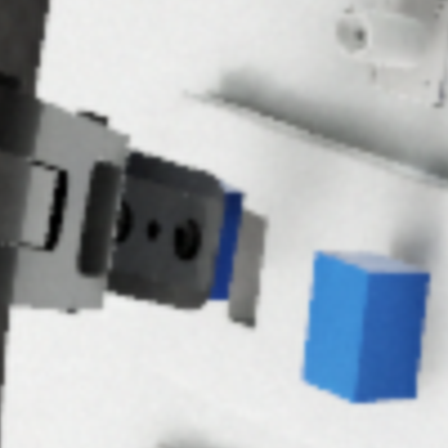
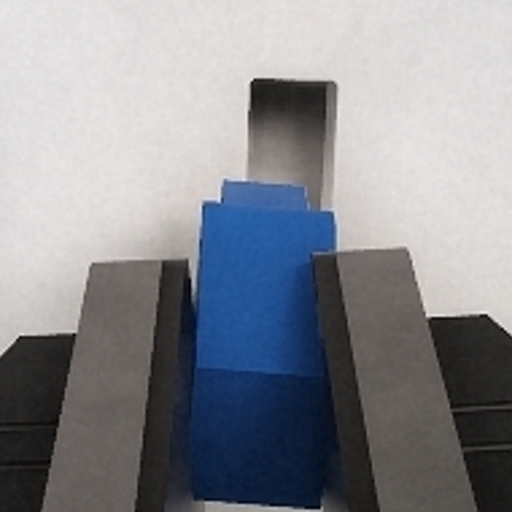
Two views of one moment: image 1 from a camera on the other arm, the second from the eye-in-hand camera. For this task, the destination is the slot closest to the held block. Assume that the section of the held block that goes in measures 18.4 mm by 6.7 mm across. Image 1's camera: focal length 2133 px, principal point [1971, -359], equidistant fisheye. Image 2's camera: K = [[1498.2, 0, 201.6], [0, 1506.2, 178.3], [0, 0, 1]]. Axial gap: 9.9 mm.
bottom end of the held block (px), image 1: [223, 240]
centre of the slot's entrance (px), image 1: [246, 268]
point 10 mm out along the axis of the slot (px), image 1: [207, 267]
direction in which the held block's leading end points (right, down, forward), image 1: [-0.03, 0.25, 0.97]
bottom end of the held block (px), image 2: [254, 289]
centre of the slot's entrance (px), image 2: [290, 189]
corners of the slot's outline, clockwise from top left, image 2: [248, 81], [336, 82], [329, 291], [246, 291]
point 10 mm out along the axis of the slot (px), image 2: [295, 229]
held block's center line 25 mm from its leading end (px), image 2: [258, 434]
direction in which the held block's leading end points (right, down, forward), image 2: [0.02, -0.31, 0.95]
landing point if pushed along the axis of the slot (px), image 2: [251, 246]
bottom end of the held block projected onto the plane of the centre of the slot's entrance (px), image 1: [262, 242]
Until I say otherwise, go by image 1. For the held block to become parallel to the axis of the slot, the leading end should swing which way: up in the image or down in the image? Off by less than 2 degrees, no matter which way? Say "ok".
ok
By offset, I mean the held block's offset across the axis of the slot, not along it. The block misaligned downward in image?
No
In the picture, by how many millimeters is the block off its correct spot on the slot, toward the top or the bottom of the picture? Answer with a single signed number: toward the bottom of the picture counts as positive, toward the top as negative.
-4.5 mm
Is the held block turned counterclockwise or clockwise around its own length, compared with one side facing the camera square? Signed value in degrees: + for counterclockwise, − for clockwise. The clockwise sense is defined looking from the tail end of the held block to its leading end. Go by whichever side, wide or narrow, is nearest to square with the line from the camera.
-17
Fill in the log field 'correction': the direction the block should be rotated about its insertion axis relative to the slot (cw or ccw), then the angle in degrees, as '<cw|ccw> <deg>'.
ccw 4
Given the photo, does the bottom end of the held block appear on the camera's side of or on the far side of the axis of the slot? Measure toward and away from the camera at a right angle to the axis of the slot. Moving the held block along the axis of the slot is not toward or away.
camera's side
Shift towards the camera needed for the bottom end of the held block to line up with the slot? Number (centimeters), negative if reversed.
-0.44
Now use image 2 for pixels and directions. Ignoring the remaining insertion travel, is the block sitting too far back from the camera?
Yes.
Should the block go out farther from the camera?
No
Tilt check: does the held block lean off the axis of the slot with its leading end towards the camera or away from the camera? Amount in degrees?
0 degrees
